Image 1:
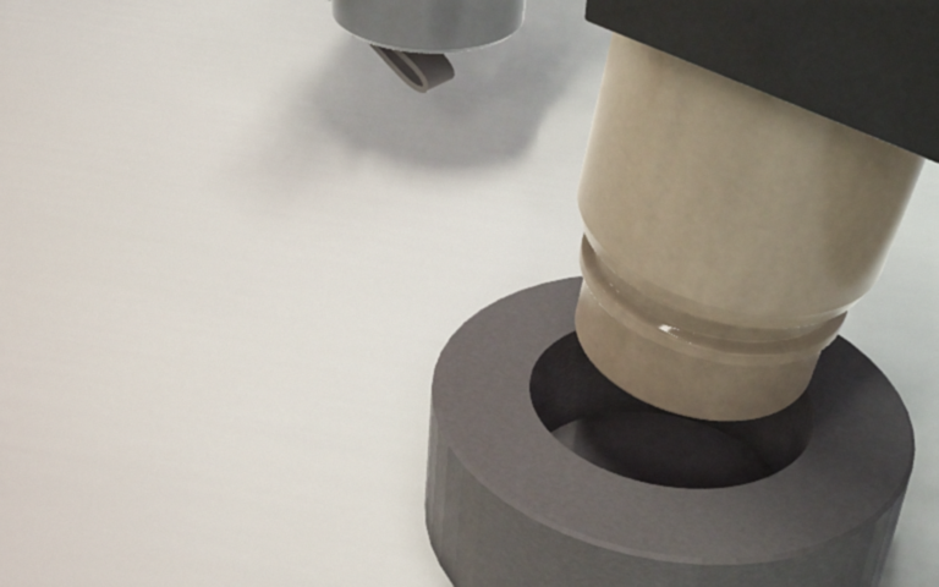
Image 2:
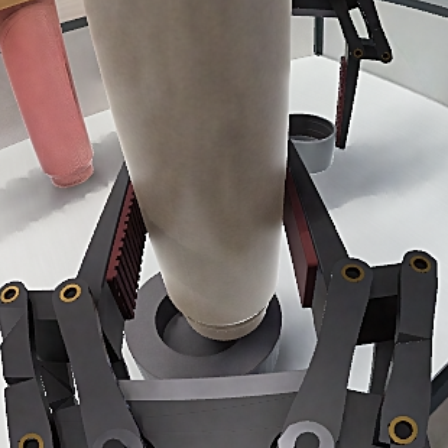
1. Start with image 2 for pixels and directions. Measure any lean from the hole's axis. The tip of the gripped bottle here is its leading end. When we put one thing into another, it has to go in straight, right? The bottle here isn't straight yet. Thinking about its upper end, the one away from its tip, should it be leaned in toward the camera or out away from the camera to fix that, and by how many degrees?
Out away from the camera, 7 degrees.

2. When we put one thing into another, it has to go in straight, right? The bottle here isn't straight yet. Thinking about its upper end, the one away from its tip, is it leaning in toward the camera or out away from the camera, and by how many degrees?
In toward the camera, 7 degrees.

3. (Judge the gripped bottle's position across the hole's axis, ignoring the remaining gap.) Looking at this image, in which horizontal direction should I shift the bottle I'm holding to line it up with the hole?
To the left.

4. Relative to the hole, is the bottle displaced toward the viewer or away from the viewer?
Away from the viewer

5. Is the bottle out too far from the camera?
Yes
